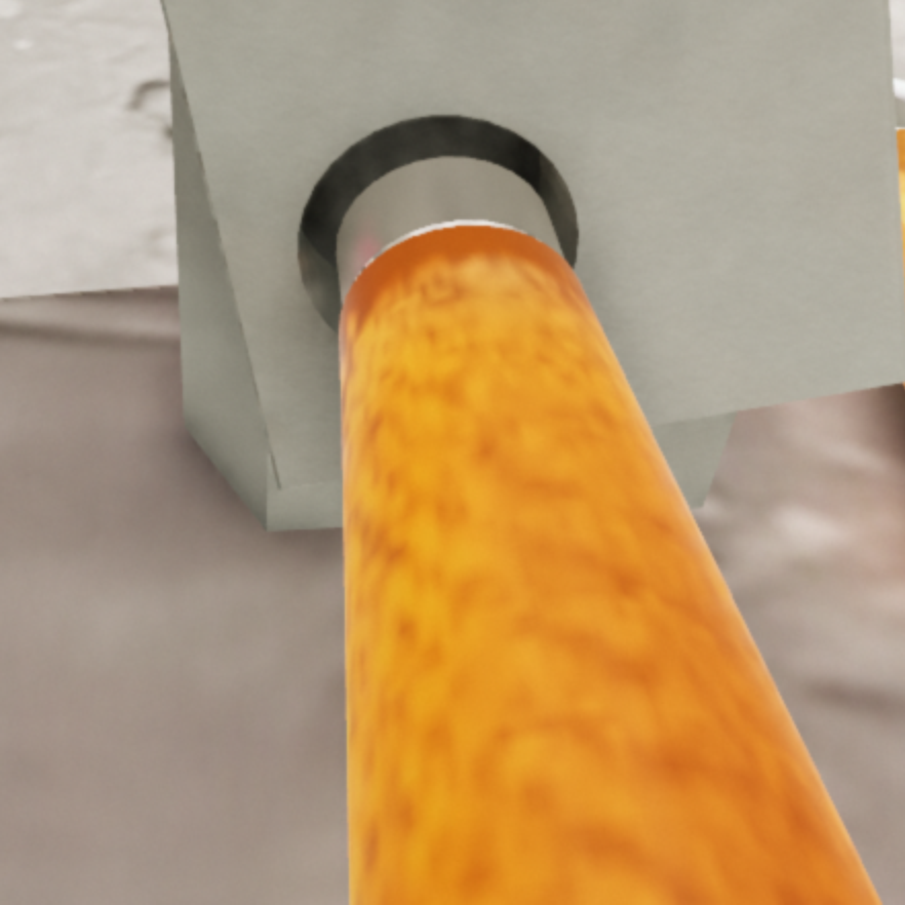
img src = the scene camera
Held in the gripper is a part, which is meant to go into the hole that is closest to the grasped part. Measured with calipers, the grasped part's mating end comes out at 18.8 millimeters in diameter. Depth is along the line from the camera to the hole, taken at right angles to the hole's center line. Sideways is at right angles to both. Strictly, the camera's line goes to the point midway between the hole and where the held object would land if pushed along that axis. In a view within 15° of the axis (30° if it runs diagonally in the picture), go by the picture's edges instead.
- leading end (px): (440, 234)
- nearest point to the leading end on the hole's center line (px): (442, 262)

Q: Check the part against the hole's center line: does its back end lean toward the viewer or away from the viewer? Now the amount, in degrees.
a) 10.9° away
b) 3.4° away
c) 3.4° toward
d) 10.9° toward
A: a

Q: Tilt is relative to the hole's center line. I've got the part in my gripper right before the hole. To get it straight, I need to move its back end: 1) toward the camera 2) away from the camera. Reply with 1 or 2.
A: 1
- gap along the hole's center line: 3.1 mm
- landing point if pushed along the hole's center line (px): (435, 218)
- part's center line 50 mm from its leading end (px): (577, 820)
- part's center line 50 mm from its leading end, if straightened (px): (598, 677)
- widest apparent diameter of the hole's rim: 283 px
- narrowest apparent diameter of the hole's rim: 250 px
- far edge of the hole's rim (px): (477, 361)
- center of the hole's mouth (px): (437, 246)

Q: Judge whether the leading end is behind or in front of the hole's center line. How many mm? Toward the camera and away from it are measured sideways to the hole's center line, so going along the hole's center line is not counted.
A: in front, 2.5 mm

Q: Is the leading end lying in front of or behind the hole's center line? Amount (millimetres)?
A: in front, 2.5 mm

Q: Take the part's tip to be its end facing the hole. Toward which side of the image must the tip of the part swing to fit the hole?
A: Left

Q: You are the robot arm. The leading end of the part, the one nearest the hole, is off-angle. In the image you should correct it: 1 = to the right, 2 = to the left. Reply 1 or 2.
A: 2
